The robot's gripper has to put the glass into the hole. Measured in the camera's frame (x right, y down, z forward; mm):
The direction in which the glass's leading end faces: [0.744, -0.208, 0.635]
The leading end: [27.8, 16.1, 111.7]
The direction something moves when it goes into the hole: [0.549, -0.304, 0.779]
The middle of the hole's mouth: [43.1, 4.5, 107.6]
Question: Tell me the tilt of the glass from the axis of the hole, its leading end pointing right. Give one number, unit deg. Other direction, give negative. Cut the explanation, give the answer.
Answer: +14.8

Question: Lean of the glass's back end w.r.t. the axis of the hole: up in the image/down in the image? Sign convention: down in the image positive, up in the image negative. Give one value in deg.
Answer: -2.2

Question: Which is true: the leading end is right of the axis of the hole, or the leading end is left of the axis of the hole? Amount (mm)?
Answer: 13 mm left

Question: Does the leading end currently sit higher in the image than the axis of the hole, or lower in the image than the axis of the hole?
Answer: Lower
